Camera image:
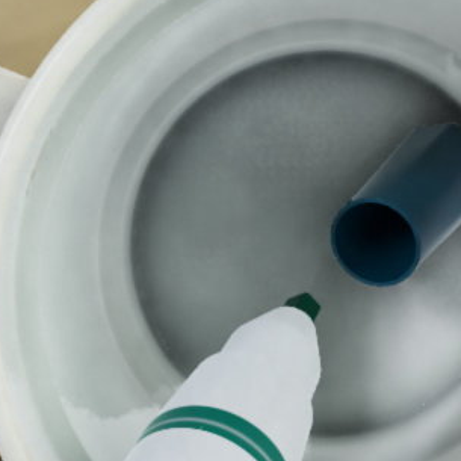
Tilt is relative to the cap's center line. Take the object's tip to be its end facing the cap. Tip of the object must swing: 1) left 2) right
2
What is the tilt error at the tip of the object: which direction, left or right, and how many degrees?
Left, 7°
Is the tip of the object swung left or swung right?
It's swung left.
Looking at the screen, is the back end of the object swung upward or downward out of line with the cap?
downward
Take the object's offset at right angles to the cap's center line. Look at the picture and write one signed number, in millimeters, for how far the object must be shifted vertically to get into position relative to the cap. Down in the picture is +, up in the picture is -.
+3.1 mm
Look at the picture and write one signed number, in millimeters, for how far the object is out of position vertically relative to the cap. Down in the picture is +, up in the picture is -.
-3.1 mm
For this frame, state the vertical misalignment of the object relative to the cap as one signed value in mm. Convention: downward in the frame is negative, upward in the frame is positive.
+3.1 mm
